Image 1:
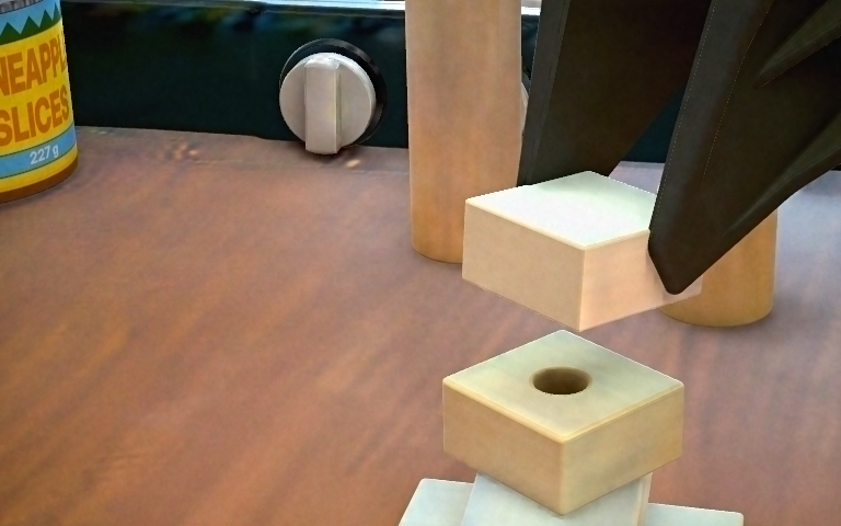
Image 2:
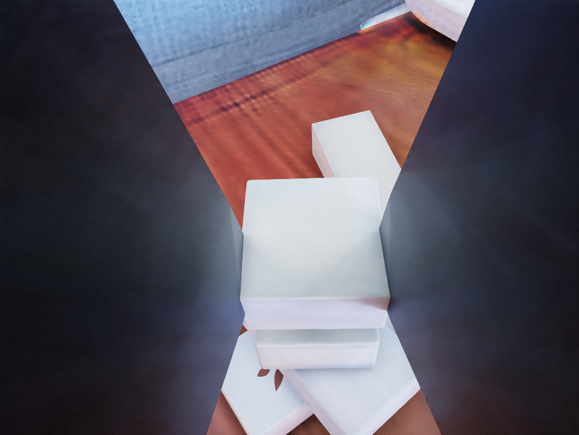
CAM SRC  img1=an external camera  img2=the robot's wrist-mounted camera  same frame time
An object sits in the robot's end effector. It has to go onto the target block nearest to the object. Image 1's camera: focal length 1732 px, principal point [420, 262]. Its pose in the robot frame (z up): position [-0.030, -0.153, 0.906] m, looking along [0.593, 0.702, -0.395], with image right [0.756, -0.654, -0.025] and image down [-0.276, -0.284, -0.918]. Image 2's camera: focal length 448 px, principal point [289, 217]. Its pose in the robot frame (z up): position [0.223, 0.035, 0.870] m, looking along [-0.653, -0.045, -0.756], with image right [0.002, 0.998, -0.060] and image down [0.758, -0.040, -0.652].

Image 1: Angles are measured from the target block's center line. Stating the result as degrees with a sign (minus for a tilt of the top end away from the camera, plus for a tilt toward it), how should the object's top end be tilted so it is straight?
+2.9°

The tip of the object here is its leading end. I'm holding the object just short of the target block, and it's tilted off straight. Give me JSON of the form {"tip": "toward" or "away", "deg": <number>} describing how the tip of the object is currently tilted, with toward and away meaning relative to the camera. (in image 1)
{"tip": "toward", "deg": 2.9}

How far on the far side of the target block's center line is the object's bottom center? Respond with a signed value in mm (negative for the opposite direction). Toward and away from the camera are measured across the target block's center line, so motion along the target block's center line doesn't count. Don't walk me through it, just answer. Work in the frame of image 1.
2.7

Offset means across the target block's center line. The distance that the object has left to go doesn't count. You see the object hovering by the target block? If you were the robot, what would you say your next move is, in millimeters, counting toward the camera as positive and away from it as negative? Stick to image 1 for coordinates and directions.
+2.7 mm

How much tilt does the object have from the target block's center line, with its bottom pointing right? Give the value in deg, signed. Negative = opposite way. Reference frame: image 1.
-3.1

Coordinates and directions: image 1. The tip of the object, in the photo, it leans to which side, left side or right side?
left

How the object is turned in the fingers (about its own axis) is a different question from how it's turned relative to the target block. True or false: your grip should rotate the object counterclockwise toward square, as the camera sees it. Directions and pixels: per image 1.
True

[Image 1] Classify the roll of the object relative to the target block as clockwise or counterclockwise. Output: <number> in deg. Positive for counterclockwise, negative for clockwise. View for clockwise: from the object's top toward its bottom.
-1.4

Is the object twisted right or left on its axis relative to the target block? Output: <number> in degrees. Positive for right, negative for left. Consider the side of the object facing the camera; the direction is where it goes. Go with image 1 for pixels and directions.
-1.4
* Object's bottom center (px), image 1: [580, 286]
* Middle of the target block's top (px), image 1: [563, 380]
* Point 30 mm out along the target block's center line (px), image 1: [564, 219]
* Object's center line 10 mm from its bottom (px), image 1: [584, 231]
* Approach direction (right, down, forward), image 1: [0.03, 0.92, 0.39]
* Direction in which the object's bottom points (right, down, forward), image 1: [-0.03, 0.94, 0.35]
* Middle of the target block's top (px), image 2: [314, 291]
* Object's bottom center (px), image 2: [313, 268]
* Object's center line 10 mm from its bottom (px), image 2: [312, 244]
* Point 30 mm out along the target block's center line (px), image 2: [312, 216]
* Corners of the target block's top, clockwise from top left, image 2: [258, 247], [367, 243], [381, 343], [253, 347]
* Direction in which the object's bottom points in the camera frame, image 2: [0.06, 0.59, 0.80]
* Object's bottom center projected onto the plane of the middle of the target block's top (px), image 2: [314, 304]
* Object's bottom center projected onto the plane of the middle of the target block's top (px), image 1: [579, 373]

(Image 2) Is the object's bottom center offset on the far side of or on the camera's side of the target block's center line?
Camera's side

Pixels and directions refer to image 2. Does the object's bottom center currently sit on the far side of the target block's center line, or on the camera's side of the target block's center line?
Camera's side
